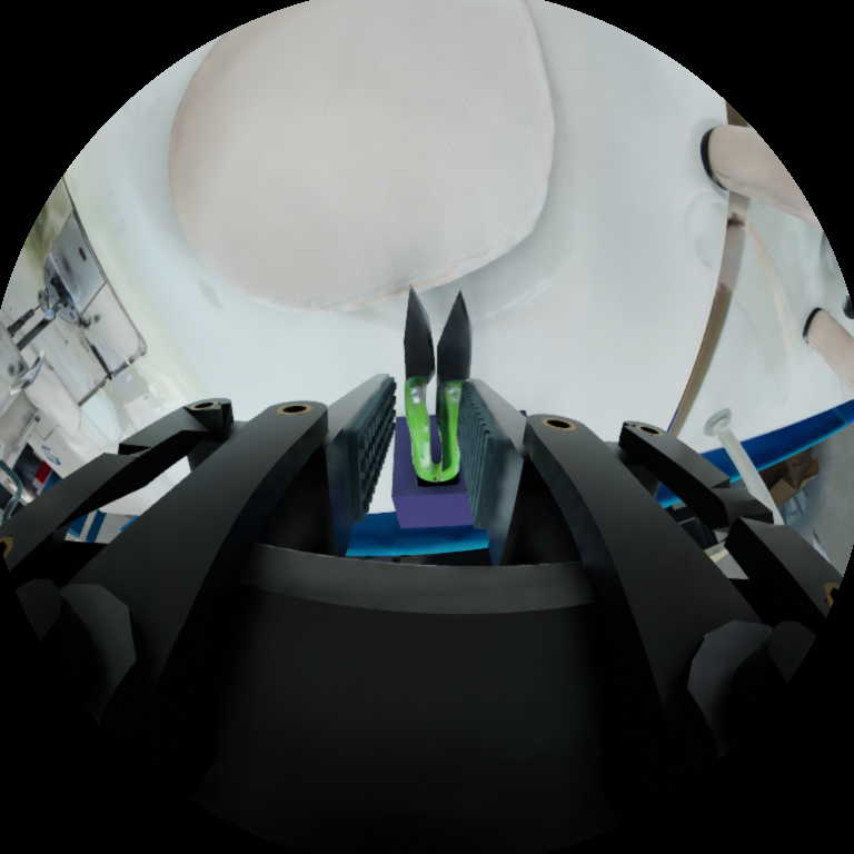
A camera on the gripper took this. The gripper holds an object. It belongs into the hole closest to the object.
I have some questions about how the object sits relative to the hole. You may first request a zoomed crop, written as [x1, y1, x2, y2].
[380, 330, 550, 500]
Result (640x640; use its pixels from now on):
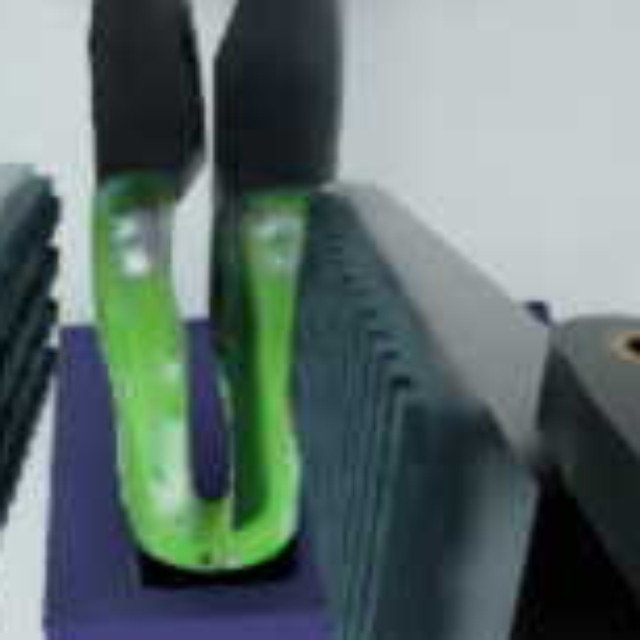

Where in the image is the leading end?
(216, 549)

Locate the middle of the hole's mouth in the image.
(216, 561)

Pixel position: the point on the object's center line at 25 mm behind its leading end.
(212, 449)

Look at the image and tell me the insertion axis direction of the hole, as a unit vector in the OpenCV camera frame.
[0.05, 0.68, 0.73]

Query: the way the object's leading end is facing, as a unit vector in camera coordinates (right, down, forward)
[0.05, 0.63, 0.78]

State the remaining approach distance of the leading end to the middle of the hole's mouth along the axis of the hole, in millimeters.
3.4 mm

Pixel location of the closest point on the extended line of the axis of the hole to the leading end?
(216, 548)

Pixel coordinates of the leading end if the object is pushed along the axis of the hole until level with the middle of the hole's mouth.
(216, 562)

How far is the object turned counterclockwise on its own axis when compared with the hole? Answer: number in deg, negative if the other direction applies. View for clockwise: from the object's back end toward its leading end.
-2

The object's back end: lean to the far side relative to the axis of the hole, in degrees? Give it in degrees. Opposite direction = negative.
-4
